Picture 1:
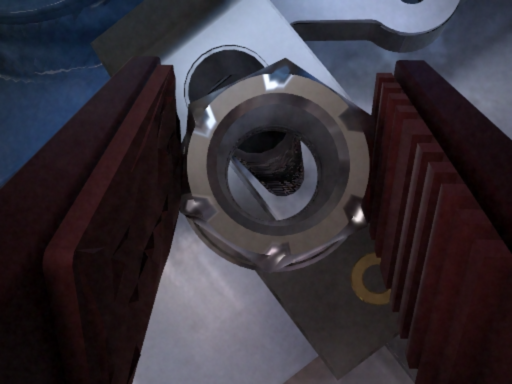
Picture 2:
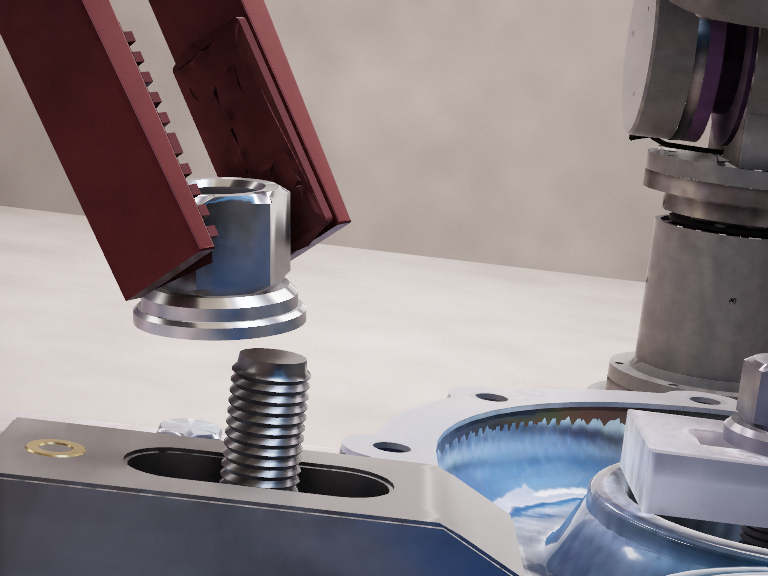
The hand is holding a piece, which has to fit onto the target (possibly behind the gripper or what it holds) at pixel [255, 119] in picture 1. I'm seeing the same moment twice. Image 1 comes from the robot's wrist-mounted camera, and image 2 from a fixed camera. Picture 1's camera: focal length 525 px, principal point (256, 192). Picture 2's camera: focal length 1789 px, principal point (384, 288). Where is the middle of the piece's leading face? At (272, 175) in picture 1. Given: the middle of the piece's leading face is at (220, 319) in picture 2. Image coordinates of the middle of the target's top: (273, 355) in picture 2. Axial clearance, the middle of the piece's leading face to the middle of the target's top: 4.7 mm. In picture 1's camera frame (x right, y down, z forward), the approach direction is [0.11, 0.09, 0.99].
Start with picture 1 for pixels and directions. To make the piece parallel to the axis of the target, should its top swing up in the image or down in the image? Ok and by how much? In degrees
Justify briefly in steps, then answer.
Leading end at (272, 175)
20 mm back along its center line: (276, 167)
If it were straight, that would be at (260, 157)
The difference has a component of 9.3 px down in the image
At about 7.55 px/mm, that's 9.3 / 7.55 = 1.2 mm
Its top leans asin(1.2 / 20) = 3° that way, so its leading end points up in the image
So: 3° up

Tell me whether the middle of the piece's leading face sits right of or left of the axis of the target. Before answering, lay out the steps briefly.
Leading end at (272, 175), target at (255, 119)
Gap along the axis ≈ 4.7 mm
Pushed straight on, it lands at (274, 178)
Its miss has a component of 19.3 px right
Scale that way ≈ 5.55 px/mm
Offset = 19.3 / 5.55 = 3.5 mm
So: Right

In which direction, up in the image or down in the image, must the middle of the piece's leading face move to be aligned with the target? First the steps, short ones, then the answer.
Leading end at (272, 175), target at (255, 119)
Gap along the axis ≈ 4.7 mm
Pushed straight on, it lands at (274, 178)
Its miss has a component of 59.8 px down in the image
Scale that way ≈ 5.51 px/mm
Offset = 59.8 / 5.51 = 10.9 mm
So: Up

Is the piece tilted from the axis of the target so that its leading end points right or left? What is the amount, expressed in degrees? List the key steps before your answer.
Leading end at (272, 175)
20 mm back along its center line: (276, 167)
If it were straight, that would be at (260, 157)
The difference has a component of 15.9 px right
At about 7.59 px/mm, that's 15.9 / 7.59 = 2.1 mm
Its top leans asin(2.1 / 20) = 6° that way, so its leading end points left
So: 6° left
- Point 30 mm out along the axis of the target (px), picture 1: (228, 65)
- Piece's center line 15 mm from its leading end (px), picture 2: (219, 240)
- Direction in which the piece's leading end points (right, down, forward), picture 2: [-0.01, 0.98, 0.21]
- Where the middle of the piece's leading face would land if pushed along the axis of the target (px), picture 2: (217, 344)

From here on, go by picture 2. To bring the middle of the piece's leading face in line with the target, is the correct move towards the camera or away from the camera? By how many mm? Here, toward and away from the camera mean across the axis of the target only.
4.5 mm towards
